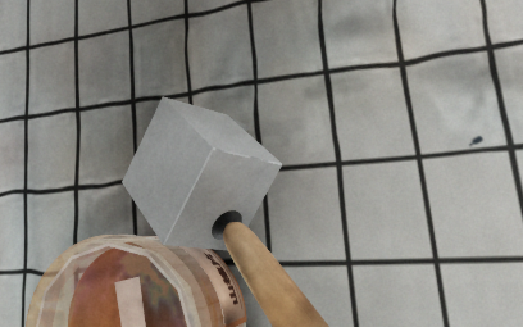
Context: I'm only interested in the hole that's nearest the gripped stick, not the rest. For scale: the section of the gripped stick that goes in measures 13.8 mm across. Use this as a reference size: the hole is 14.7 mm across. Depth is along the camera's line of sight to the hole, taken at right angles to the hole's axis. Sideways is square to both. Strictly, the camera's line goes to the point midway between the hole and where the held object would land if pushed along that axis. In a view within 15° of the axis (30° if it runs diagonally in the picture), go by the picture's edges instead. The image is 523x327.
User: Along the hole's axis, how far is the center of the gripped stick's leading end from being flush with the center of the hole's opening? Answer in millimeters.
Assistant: 3.3 mm
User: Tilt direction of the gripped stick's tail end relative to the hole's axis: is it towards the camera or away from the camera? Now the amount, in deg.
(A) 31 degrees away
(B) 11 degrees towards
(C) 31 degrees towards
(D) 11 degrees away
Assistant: B
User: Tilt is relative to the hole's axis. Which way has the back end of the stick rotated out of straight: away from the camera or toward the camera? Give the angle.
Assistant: Toward the camera, 11°
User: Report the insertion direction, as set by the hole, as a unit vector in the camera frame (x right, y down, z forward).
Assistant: [-0.46, -0.43, 0.78]
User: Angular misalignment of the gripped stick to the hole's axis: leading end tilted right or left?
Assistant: right
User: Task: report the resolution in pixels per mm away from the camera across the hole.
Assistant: 1.6
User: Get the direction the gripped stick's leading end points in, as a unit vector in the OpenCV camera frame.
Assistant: [-0.32, -0.34, 0.88]
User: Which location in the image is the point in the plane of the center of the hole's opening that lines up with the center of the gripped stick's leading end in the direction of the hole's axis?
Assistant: (227, 223)
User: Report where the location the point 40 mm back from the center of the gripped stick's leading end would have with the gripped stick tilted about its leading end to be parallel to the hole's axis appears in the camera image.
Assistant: (290, 298)
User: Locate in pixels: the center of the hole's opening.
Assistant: (226, 225)
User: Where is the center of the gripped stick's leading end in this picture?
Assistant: (231, 228)
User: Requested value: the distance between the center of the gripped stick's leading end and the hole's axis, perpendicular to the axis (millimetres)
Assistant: 0.9 mm
